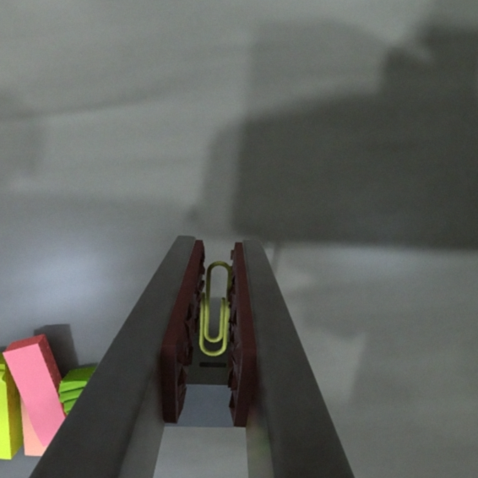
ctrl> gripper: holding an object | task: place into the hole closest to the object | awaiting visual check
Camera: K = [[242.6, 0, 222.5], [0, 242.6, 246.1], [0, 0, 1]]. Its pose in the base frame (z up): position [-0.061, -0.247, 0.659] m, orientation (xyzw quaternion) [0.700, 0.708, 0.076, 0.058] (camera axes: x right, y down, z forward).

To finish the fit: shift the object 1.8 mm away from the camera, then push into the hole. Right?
No. Swing the object's tail end 4° towards the camera, pivoting on its leading end. Roll it 3° counterclockwise, as seen from its tail end. Then make that move, and guide it straight in.
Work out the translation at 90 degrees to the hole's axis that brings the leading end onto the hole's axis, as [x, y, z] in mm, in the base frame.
[-0.4, 0.4, -1.8]
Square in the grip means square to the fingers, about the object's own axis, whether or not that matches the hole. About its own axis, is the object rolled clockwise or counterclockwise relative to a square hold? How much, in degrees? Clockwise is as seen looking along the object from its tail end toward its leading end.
clockwise, 1°
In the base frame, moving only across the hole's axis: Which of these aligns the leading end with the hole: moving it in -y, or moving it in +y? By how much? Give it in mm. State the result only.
+y, 0.4 mm
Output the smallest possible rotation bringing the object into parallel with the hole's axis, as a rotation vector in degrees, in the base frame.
[0, 4, 0]
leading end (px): [212, 355]
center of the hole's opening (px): [212, 364]
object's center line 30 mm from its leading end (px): [217, 270]
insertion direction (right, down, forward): [-0.06, 0.92, 0.40]
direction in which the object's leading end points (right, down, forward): [-0.06, 0.94, 0.34]
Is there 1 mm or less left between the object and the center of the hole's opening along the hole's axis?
no
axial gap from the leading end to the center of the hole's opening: 6.4 mm
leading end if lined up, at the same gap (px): [213, 350]
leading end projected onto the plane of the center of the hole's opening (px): [211, 369]
